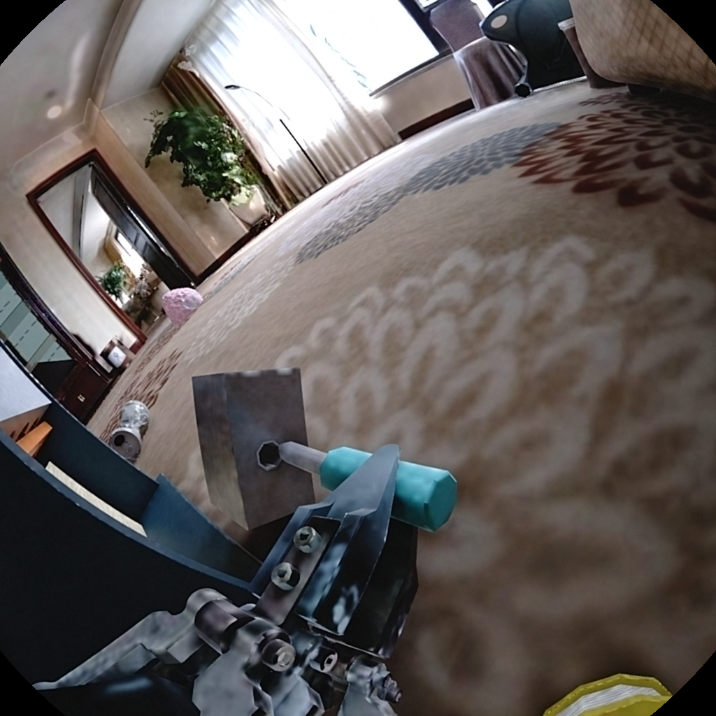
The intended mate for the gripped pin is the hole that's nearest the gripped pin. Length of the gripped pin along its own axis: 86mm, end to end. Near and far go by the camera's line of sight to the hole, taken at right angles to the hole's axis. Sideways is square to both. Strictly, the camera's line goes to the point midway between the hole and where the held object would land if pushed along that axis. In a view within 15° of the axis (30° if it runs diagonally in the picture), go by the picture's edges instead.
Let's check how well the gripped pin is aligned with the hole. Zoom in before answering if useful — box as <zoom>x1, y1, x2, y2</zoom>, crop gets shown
<zoom>240, 400, 340, 500</zoom>
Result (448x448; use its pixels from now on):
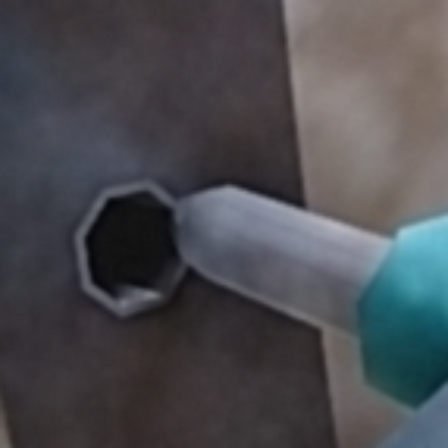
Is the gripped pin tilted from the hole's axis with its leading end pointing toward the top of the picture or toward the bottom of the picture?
Up
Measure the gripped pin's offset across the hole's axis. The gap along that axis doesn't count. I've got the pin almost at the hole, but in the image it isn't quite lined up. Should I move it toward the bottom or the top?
bottom
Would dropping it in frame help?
Yes
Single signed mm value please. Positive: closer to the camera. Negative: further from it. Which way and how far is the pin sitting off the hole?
-4.4
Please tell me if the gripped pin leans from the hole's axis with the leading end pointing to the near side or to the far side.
Far side
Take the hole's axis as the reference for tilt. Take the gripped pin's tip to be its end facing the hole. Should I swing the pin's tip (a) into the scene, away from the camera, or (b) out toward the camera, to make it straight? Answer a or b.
b
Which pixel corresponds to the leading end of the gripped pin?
(188, 220)
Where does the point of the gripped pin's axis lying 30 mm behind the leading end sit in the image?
(360, 286)
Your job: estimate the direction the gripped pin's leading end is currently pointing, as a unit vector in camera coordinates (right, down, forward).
[-0.69, 0.03, 0.72]
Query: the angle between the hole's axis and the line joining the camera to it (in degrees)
33.1 degrees
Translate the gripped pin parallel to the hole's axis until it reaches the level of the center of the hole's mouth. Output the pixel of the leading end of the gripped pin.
(178, 217)
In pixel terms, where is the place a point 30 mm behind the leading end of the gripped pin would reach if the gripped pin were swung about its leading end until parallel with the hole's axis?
(376, 263)
